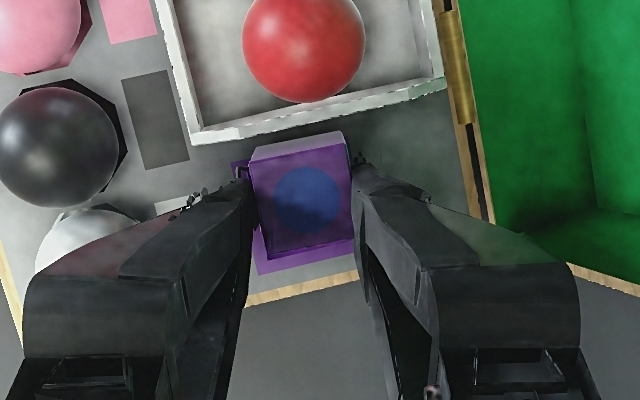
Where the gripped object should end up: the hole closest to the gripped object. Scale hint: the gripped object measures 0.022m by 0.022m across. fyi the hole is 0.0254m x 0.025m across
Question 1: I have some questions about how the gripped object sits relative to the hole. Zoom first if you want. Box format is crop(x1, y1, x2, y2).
crop(150, 20, 450, 320)
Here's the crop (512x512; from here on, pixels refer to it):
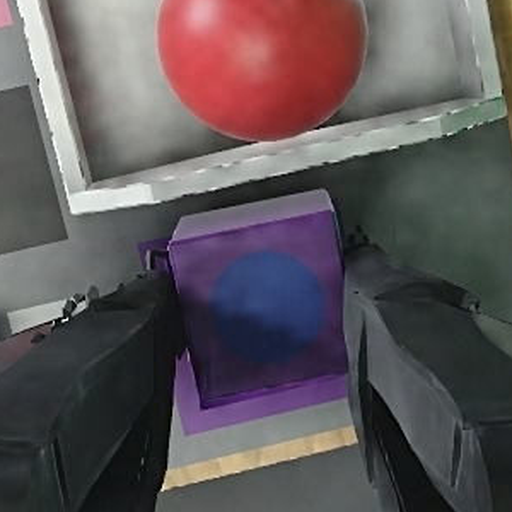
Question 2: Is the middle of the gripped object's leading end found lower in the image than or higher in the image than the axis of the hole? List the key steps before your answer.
Leading end at (267, 274), hole at (259, 318)
Gap along the axis ≈ 11.7 mm
Pushed straight in, it lands at (261, 263)
Its miss has a component of 55.8 px toward the top of the picture
Scale that way ≈ 6.25 px/mm
Offset = 55.8 / 6.25 = 8.9 mm
Answer: higher
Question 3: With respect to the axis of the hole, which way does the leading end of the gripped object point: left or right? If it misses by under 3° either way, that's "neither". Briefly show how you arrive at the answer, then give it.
Leading end at (267, 274)
20 mm back along its center line: (267, 304)
If it were straight, that would be at (279, 298)
The difference has a component of 12.0 px left
At about 7.58 px/mm, that's 12.0 / 7.58 = 1.6 mm
Its tail end leans asin(1.6 / 20) = 5° that way, so its leading end points right
Answer: right
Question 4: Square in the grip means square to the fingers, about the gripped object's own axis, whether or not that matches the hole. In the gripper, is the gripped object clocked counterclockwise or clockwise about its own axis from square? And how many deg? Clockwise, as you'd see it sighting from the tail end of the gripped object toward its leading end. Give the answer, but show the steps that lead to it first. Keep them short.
Across its leading end, its midline runs from (194, 289) to (340, 260)
Square in the fingers, that would run from (192, 276) to (341, 272)
So it's rolled about 10° counterclockwise
Answer: 10° counterclockwise
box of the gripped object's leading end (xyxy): [178, 187, 354, 359]
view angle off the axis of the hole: 12°
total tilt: 5°
